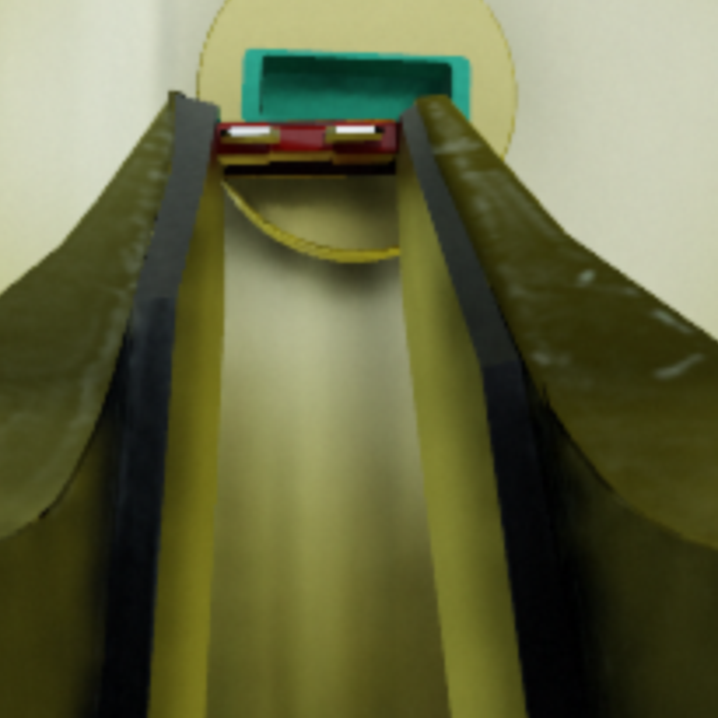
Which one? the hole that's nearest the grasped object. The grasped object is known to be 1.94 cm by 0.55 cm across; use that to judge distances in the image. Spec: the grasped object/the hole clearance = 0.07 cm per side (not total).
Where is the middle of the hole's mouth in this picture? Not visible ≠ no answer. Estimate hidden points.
x=355, y=89
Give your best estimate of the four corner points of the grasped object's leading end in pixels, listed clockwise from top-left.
x=202, y=124, x=395, y=120, x=398, y=176, x=203, y=179
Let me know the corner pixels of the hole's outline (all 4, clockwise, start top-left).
x=261, y=54, x=452, y=61, x=452, y=124, x=259, y=116
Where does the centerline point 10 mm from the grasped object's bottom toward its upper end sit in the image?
x=301, y=140
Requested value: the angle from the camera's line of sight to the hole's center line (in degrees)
9°
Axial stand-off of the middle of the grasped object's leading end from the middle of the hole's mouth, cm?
Can't tell exactly when looking along the axis: roughly 0.80 to 2.60 cm. A look from the side would help.
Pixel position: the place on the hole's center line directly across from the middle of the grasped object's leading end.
x=359, y=71
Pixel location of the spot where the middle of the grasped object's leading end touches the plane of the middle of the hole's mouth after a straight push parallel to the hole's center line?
x=299, y=162
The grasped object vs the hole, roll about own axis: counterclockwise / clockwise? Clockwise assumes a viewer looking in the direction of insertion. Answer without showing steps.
Counterclockwise
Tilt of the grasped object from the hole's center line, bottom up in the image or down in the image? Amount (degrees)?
Up, 2°
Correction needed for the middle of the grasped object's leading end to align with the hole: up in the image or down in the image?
Up
